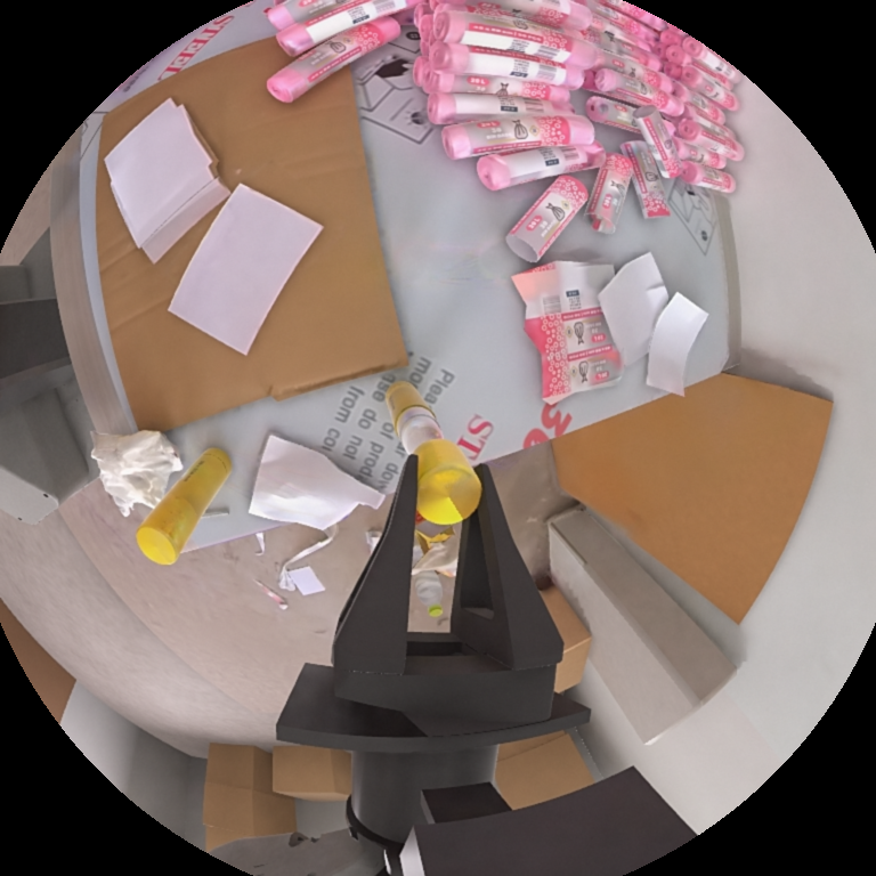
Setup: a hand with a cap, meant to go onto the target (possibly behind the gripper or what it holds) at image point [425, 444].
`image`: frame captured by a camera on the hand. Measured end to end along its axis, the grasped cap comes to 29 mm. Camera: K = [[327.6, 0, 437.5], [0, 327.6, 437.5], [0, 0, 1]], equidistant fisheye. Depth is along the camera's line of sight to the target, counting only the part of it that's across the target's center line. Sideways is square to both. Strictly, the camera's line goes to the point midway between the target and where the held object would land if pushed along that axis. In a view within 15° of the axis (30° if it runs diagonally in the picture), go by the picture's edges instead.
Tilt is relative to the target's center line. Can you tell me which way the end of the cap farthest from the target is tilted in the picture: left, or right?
Left

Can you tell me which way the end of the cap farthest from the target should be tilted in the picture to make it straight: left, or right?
Right

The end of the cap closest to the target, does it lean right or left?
It leans right.

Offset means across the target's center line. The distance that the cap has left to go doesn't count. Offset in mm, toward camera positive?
-4 mm

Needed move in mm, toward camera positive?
4 mm

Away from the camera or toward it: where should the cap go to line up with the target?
Toward it

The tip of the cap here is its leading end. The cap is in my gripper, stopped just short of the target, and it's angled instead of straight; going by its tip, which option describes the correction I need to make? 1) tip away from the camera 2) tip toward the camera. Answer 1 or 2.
2
